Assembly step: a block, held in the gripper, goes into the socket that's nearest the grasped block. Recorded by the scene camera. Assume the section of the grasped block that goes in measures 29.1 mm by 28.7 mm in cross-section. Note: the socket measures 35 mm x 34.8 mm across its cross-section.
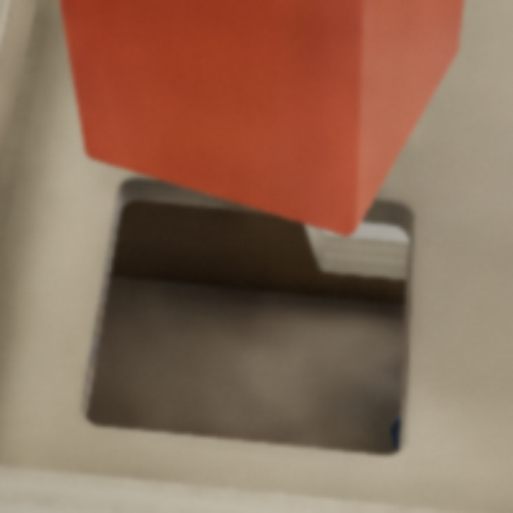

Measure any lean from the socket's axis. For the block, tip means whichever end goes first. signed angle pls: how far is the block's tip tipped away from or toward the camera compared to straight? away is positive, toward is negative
-4°

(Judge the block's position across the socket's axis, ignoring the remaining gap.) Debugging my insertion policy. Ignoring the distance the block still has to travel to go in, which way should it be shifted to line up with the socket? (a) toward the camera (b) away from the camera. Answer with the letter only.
a

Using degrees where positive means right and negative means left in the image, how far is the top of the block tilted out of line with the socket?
-5°

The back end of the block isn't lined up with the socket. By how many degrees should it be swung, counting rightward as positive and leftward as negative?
+5°

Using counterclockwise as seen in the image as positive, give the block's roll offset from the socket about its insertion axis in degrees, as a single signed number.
-20

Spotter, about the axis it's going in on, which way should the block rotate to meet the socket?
Counterclockwise
